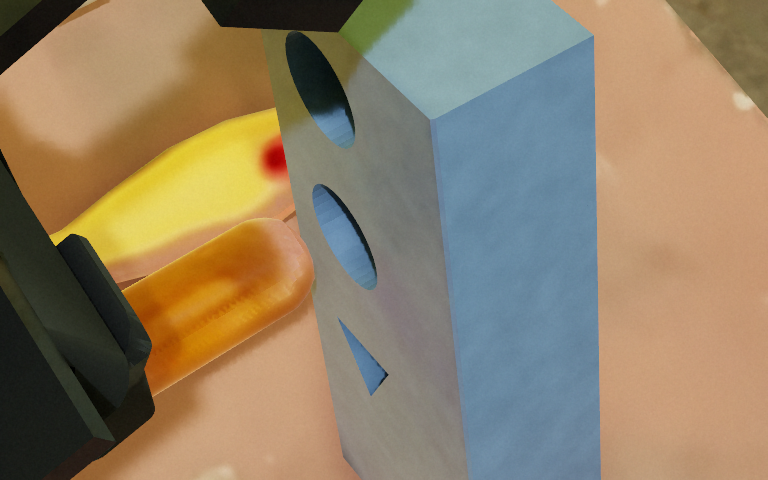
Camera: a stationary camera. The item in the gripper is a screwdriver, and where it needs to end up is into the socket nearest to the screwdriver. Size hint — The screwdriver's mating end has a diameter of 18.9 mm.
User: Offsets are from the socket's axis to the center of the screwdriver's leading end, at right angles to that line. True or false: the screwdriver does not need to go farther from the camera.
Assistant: False
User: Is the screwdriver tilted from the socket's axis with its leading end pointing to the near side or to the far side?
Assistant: Near side
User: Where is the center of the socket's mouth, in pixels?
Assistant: (344, 237)
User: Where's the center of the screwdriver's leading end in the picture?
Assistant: (305, 244)
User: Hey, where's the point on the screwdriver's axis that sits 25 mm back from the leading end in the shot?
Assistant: (189, 313)
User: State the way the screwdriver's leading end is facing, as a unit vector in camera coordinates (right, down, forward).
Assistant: [0.84, -0.50, 0.20]
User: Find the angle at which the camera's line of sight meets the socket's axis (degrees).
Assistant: 73°
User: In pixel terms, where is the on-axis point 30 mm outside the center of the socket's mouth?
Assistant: (206, 312)
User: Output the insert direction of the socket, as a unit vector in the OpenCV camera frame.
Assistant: [0.83, -0.46, 0.32]
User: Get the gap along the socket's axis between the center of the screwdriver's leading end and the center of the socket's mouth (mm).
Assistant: 7.7 mm
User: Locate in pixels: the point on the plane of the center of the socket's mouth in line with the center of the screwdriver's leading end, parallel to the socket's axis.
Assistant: (340, 225)
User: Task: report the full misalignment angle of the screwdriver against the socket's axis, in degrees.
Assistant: 7°
